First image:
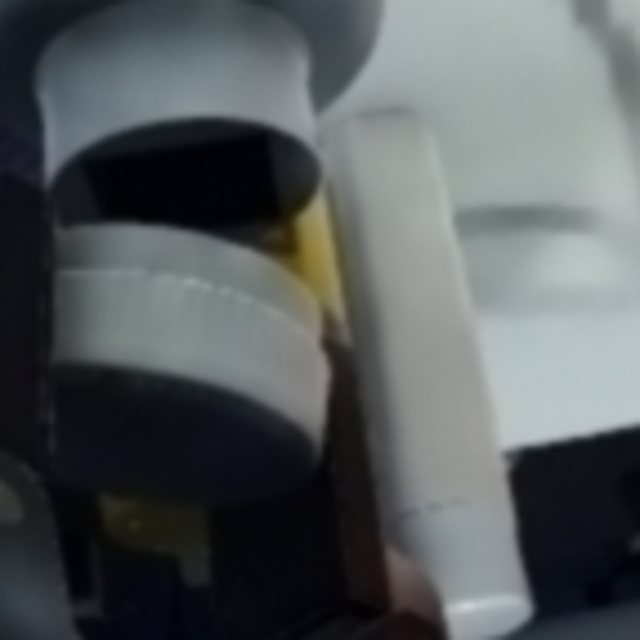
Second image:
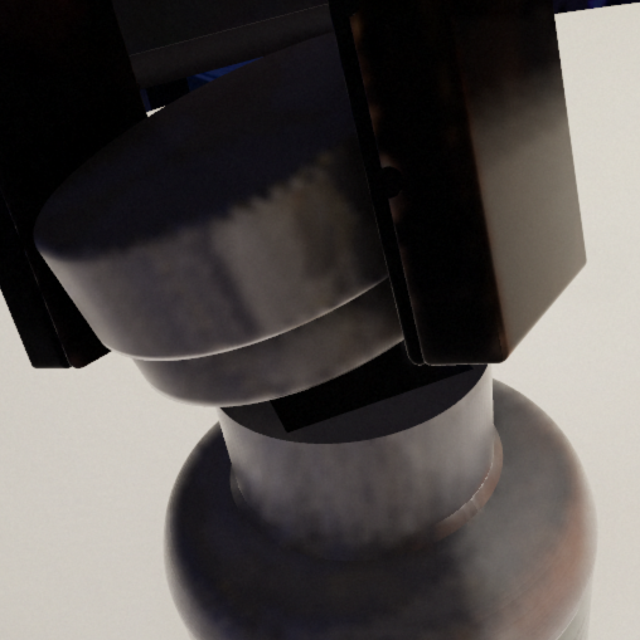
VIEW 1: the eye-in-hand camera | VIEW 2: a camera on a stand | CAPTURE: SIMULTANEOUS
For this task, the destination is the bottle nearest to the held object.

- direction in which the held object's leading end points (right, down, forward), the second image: [0.40, 0.74, 0.54]
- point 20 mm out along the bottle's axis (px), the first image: [202, 350]

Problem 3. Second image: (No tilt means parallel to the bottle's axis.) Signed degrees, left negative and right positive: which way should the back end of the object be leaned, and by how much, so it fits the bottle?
+14°

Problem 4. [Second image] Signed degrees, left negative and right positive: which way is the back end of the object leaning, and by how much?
-14°

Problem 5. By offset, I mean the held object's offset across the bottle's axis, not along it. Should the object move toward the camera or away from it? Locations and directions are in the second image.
away

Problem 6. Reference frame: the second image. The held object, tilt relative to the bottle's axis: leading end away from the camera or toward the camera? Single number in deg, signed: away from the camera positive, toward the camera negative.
-1
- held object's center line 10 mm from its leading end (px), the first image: [148, 386]
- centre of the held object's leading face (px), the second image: [303, 281]
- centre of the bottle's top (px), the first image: [185, 192]
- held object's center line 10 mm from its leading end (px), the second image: [260, 193]
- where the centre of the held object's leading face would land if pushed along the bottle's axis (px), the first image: [153, 214]
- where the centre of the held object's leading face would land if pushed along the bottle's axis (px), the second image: [321, 381]

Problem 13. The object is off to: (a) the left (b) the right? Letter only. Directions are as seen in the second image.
a

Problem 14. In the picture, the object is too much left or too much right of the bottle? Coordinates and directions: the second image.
Too much left
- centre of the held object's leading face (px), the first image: [162, 308]
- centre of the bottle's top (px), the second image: [345, 350]

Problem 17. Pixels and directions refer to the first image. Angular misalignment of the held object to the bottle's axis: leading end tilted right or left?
right

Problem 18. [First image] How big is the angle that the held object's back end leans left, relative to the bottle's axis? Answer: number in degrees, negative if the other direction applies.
13
